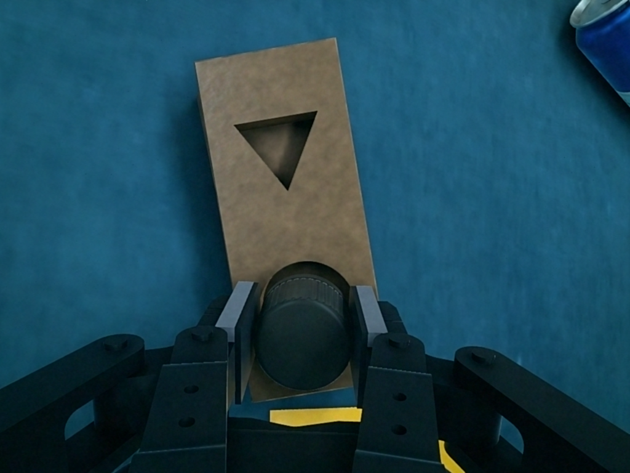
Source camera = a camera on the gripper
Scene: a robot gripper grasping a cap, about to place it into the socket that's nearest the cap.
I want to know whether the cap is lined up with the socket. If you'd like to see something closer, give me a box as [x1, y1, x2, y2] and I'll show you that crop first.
[200, 200, 420, 420]
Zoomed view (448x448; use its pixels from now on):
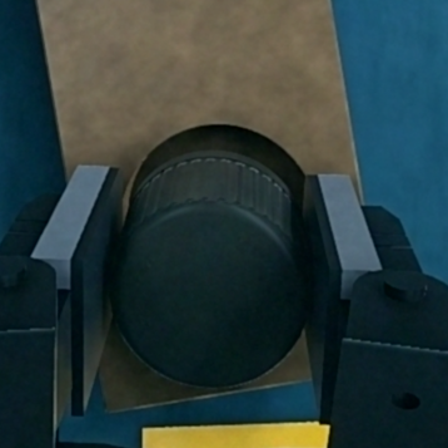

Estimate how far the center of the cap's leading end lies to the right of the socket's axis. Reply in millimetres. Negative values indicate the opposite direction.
-0.6

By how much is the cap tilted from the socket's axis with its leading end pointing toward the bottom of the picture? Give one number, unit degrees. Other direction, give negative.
-14

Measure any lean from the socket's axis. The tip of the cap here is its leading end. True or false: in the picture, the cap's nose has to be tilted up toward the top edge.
False

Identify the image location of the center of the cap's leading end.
(214, 239)

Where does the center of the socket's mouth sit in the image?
(219, 228)

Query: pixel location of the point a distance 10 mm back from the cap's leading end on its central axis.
(212, 268)

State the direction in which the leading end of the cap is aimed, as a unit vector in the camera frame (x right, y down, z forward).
[0.02, -0.27, 0.96]

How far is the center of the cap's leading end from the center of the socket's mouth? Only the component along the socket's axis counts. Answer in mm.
Unclear when looking along the axis: probably 5 to 23 mm. A side view would help.

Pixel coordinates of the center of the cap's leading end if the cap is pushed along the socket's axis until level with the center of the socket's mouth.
(216, 227)
